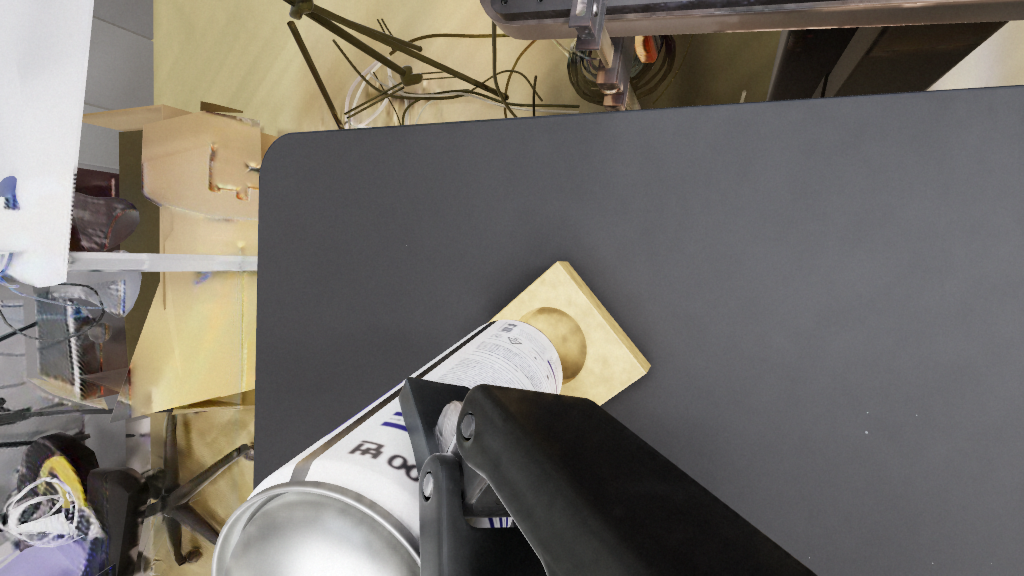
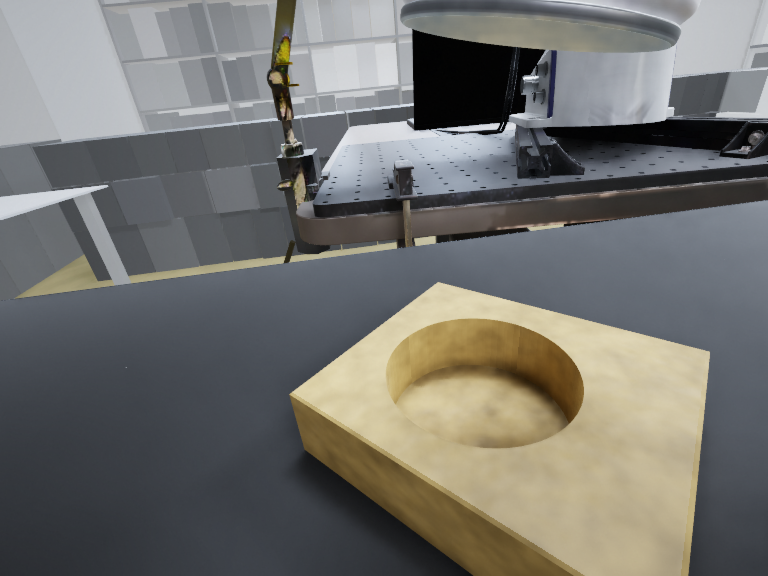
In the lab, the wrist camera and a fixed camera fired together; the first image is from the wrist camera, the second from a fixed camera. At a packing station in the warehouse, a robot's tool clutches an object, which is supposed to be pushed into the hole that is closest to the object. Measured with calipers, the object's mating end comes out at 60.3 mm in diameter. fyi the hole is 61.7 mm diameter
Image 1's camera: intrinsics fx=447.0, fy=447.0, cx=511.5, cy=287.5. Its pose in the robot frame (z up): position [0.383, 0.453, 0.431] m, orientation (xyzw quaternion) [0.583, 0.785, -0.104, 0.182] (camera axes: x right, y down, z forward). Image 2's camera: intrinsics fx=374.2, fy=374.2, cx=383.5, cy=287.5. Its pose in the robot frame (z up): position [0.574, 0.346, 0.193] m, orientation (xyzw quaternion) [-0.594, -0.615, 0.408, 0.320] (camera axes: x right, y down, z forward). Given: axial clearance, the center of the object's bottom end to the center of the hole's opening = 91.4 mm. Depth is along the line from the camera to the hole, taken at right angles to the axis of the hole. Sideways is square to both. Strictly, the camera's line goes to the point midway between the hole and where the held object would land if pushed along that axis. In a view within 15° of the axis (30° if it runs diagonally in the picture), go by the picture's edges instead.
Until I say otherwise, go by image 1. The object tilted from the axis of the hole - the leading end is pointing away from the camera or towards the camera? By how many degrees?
away, 7°

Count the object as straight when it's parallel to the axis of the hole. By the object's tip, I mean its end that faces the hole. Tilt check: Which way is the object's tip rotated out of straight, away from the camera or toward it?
The tip is rotated 7° away from the camera.

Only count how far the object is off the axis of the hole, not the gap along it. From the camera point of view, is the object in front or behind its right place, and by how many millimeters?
In front, 11 mm

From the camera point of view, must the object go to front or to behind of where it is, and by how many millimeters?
To behind, 11 mm

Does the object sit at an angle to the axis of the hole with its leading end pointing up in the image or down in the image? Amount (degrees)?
up, 9°

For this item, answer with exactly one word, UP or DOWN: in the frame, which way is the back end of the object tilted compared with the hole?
DOWN
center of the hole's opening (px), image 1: (547, 346)
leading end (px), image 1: (511, 369)
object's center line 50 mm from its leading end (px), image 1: (485, 402)
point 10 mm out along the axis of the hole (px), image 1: (542, 349)
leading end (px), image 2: (526, 37)
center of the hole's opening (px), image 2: (478, 369)
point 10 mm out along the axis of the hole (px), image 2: (479, 344)
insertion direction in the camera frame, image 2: [0.09, 0.88, 0.46]
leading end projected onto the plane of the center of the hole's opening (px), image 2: (503, 356)
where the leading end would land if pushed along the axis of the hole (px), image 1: (560, 343)

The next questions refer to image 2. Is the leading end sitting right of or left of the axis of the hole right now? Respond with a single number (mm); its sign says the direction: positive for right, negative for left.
8

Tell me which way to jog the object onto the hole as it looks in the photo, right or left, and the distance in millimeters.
Left, 8 millimeters
